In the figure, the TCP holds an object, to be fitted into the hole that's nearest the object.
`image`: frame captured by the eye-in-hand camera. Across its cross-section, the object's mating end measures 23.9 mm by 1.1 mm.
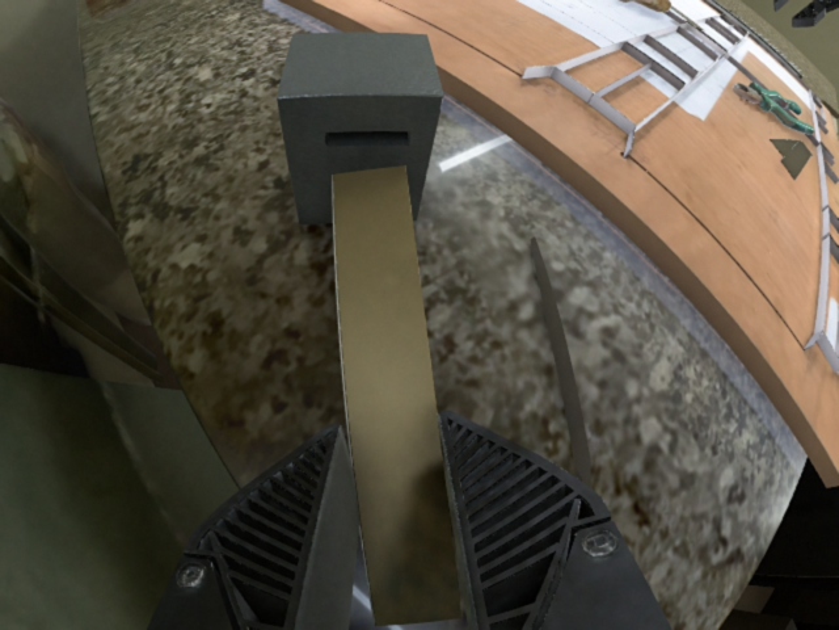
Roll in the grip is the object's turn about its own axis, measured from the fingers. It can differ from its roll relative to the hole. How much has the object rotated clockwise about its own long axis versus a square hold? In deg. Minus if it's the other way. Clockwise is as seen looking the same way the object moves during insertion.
+2

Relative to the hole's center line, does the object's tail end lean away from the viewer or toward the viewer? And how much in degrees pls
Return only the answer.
Away, 7°

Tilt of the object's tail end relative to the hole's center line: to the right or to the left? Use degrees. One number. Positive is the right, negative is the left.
+1

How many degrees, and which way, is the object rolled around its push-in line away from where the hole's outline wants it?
8° counterclockwise.

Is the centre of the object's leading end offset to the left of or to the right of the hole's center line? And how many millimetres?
Left, 0.2 mm

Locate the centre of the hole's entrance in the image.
(367, 138)

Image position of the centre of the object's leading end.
(368, 170)

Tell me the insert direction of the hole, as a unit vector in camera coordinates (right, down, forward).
[-0.11, -0.92, 0.38]

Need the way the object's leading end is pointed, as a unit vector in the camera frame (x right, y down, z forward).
[-0.12, -0.96, 0.27]

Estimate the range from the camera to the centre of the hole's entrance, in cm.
14.1 cm

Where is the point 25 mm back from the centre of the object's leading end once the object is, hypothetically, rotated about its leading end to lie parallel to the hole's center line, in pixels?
(371, 233)

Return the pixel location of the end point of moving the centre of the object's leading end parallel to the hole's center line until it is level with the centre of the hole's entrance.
(367, 139)

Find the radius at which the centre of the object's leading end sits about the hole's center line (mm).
0.4 mm
